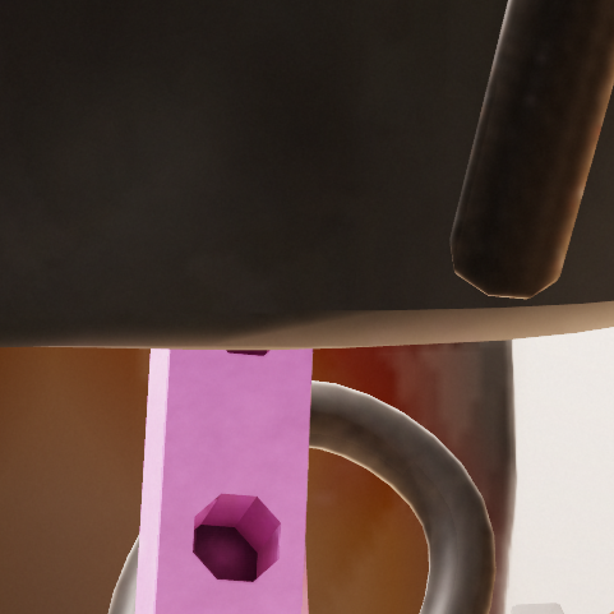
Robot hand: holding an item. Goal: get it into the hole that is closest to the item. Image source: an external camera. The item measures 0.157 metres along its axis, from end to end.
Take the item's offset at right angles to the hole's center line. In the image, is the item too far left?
No

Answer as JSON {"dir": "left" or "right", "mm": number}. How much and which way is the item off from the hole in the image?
{"dir": "right", "mm": 8.0}

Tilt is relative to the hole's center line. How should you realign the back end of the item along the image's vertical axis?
Tilt it down

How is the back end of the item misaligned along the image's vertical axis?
Tilted up

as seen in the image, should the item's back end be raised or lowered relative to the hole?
it should be lowered.
